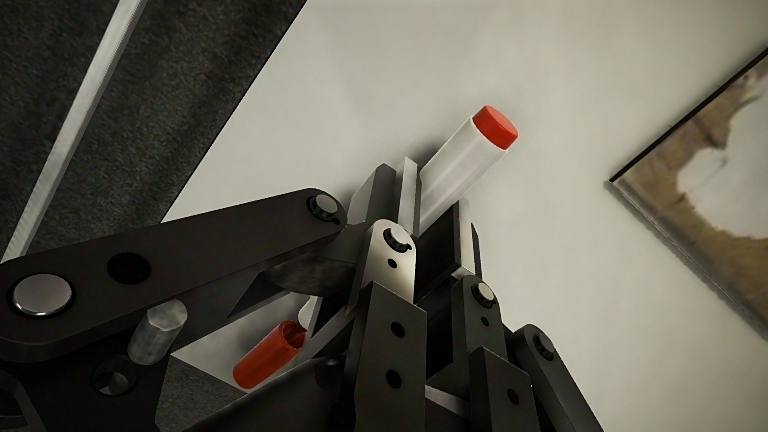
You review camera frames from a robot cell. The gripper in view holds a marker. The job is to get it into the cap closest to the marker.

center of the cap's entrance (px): (294, 335)
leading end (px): (296, 333)
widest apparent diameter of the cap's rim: 27 px
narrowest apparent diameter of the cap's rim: 18 px
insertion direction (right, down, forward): [-0.71, 0.61, 0.34]
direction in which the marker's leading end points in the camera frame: [-0.58, 0.63, 0.52]
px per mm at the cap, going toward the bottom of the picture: 2.3
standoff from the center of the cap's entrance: 2.8 mm
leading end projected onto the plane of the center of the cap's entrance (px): (291, 336)
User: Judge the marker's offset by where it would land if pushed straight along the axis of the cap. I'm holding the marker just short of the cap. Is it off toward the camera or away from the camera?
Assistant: It's off toward the camera.
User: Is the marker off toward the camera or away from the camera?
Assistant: toward the camera
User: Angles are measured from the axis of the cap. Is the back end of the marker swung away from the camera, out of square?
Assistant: No
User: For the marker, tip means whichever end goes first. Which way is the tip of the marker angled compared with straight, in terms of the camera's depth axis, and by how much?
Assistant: Away from the camera, 12°
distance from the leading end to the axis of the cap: 1.6 mm
